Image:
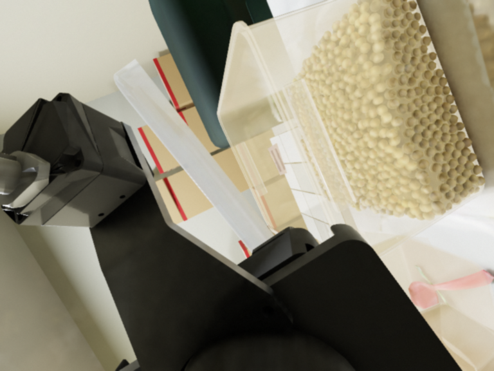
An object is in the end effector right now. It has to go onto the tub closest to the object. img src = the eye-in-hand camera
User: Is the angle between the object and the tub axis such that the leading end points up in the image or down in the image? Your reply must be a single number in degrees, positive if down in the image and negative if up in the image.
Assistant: -13

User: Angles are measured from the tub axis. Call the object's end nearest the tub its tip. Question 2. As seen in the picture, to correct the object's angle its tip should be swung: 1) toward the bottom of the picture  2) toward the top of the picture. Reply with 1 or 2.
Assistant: 1

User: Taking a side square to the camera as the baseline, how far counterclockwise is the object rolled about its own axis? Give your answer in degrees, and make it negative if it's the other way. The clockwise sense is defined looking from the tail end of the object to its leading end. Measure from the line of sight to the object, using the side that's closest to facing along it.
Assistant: -3

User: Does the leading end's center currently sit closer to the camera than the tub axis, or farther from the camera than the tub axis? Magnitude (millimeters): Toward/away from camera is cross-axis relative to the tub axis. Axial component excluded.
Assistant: Hard to tell from this view: probably between 9 mm closer and 12 mm farther. A closer look or another angle would help.

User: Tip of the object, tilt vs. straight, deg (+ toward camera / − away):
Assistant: 6°

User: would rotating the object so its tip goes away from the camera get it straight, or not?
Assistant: yes

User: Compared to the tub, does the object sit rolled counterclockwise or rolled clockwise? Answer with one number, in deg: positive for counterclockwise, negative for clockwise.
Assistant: -1

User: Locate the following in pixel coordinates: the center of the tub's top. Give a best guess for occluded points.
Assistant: [260, 169]

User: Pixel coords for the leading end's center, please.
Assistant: [230, 181]

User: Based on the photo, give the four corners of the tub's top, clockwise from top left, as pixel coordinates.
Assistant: [236, 5], [363, 294], [269, 230], [216, 115]

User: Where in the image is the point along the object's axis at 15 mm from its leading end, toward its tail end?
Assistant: [220, 188]

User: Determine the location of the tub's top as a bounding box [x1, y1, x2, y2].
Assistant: [216, 5, 363, 294]

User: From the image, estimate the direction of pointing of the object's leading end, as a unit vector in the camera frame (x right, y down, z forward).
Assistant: [0.78, -0.62, 0.04]

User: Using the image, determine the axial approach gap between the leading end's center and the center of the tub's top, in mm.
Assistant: 39 mm

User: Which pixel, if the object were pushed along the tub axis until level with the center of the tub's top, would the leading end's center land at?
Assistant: [259, 167]
